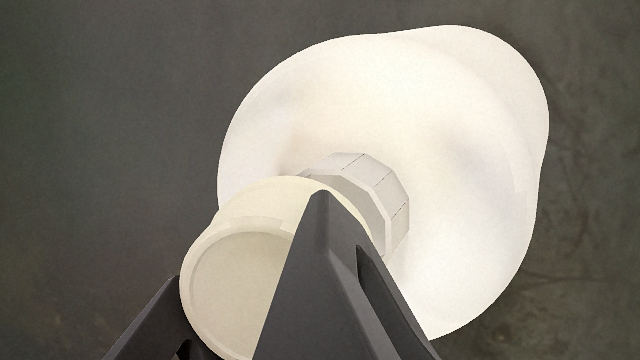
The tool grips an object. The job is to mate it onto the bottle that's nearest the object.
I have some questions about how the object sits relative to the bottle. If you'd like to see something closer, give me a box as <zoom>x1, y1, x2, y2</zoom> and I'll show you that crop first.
<zoom>150, 60, 450, 360</zoom>
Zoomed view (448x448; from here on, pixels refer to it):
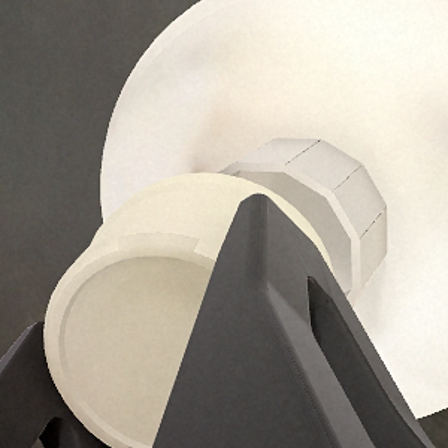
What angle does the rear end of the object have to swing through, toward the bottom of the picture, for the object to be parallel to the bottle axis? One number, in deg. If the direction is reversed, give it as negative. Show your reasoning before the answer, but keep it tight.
Leading end at (212, 288)
20 mm back along its center line: (177, 343)
If it were straight, that would be at (162, 333)
The difference has a component of 8.8 px toward the bottom of the picture
At about 6.58 px/mm, that's 8.8 / 6.58 = 1.3 mm
Its rear end leans asin(1.3 / 20) = 4° that way, so its leading end points toward the top of the picture
Answer: -4
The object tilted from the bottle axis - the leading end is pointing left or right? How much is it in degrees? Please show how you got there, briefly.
Leading end at (212, 288)
20 mm back along its center line: (177, 343)
If it were straight, that would be at (162, 333)
The difference has a component of 14.8 px right
At about 6.52 px/mm, that's 14.8 / 6.52 = 2.3 mm
Its rear end leans asin(2.3 / 20) = 7° that way, so its leading end points left
Answer: 7 deg left
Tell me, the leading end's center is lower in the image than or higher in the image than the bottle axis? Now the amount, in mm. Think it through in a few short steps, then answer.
Leading end at (212, 288), bottle at (264, 258)
Gap along the axis ≈ 3.3 mm
Pushed straight on, it lands at (219, 282)
Its miss has a component of 28.3 px toward the bottom of the picture
Scale that way ≈ 5.88 px/mm
Offset = 28.3 / 5.88 = 4.8 mm
Answer: 4.8 mm lower
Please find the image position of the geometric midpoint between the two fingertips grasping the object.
(167, 286)
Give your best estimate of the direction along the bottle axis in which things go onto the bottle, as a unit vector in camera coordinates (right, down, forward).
[0.32, -0.22, 0.92]
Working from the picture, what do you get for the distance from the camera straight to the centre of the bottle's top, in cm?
16.3 cm
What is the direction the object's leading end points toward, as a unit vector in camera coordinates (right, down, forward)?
[0.21, -0.29, 0.93]
